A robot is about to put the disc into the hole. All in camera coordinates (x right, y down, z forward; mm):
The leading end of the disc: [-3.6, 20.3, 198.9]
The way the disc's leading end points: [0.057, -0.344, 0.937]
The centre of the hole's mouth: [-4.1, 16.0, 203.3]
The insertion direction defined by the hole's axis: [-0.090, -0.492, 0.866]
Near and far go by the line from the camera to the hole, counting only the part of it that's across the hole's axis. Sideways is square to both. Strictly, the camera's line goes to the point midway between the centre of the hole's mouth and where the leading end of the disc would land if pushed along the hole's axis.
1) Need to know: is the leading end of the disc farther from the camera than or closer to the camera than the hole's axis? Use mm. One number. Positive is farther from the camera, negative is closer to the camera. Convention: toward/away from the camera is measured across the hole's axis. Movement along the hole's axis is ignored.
2

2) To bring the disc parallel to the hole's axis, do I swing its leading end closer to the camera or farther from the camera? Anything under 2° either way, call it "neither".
closer

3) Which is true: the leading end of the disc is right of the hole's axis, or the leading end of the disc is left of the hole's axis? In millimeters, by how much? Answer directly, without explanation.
0 mm

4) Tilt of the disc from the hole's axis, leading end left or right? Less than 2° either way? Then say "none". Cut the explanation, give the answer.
right
